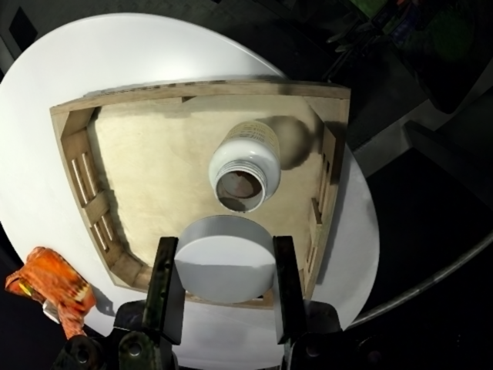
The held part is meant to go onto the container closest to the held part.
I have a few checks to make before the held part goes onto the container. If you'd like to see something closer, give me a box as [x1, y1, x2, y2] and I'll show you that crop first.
[120, 80, 340, 300]
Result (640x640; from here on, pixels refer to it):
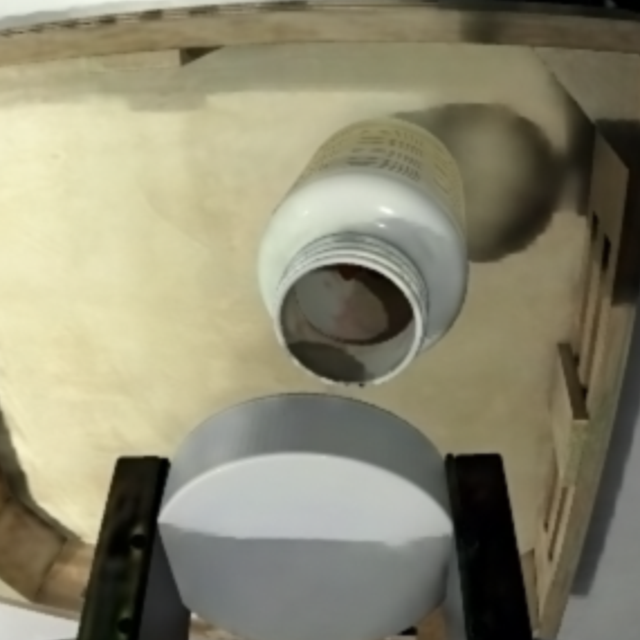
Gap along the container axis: 70.2 mm
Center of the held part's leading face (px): (309, 507)
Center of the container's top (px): (346, 325)
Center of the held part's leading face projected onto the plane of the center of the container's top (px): (366, 281)
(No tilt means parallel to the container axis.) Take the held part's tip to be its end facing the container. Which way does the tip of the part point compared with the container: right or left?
Left
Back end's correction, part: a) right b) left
b
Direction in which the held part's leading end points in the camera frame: [-0.03, -0.49, 0.87]
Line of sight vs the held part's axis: 46 degrees
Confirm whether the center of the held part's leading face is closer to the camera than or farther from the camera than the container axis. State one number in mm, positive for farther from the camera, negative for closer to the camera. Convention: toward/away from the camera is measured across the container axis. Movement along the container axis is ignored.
-12.3
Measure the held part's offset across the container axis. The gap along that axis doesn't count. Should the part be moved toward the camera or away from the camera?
away from the camera
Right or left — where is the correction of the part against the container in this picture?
Left
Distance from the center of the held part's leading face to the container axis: 12.4 mm
